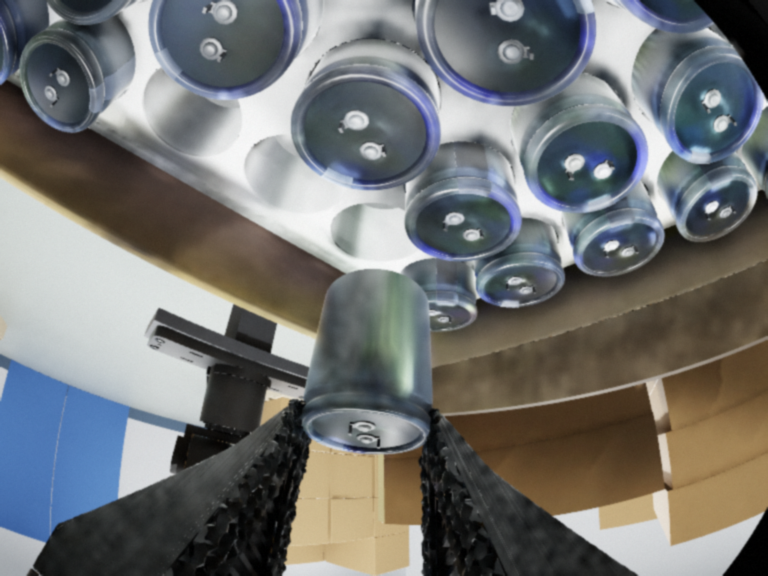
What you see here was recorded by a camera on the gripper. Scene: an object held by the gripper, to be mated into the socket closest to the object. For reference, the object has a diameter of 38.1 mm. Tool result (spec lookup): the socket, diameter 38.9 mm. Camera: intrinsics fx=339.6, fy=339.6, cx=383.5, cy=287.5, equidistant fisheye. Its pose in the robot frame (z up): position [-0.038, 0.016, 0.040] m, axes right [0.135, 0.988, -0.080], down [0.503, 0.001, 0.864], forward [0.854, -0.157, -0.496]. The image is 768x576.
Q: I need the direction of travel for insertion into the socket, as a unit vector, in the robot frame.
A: [0.00, 0.00, -1.00]
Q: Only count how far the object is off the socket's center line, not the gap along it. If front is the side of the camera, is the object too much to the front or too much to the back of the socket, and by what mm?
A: Too much to the front, 2.0 mm.
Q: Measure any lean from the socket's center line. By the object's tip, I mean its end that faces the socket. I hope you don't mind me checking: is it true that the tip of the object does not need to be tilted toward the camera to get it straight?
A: No
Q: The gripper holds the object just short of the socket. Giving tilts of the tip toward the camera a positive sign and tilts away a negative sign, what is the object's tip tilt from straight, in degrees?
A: -15°
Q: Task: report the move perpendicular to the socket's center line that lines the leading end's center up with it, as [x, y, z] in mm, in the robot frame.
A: [1.3, -3.5, 0.0]
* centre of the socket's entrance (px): (376, 235)
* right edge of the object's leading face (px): (427, 310)
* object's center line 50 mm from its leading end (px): (365, 435)
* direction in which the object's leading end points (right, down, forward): [0.05, -0.71, 0.71]
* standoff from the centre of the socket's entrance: 0.0339 m
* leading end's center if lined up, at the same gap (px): (367, 306)
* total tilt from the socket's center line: 15°
